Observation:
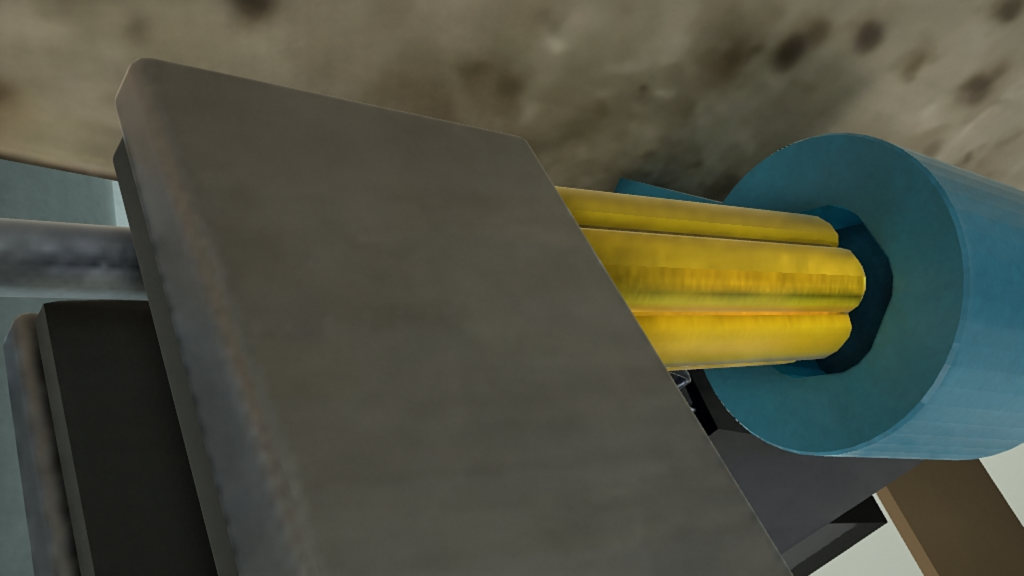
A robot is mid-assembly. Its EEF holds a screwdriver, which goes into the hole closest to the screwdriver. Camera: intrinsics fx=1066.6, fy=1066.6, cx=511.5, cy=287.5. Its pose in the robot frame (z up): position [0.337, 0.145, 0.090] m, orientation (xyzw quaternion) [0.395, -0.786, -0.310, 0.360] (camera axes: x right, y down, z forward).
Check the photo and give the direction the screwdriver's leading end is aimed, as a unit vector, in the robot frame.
[-0.87, -0.48, -0.12]
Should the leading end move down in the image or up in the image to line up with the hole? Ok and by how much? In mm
0 mm
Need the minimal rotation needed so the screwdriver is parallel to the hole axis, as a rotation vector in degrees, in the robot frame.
[-3, 6, -1]
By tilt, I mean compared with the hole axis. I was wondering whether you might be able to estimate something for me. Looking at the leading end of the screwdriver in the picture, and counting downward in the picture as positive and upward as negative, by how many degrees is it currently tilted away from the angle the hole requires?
-5°
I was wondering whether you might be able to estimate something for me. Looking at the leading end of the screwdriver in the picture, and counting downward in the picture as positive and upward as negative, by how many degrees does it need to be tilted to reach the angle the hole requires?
+5°
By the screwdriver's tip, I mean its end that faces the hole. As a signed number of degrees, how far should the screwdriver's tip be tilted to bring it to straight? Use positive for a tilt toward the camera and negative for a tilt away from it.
+5°
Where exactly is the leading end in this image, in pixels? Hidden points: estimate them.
(806, 290)
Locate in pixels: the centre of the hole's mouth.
(812, 291)
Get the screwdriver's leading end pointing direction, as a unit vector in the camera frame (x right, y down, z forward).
[0.74, 0.02, 0.67]
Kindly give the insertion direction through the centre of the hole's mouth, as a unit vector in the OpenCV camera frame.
[0.78, 0.12, 0.62]
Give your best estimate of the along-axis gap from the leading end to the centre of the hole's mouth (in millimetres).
1 mm
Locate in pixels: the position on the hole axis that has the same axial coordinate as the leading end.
(807, 290)
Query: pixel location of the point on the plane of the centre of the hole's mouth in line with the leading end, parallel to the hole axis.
(811, 290)
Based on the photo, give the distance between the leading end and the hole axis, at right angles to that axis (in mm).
0 mm
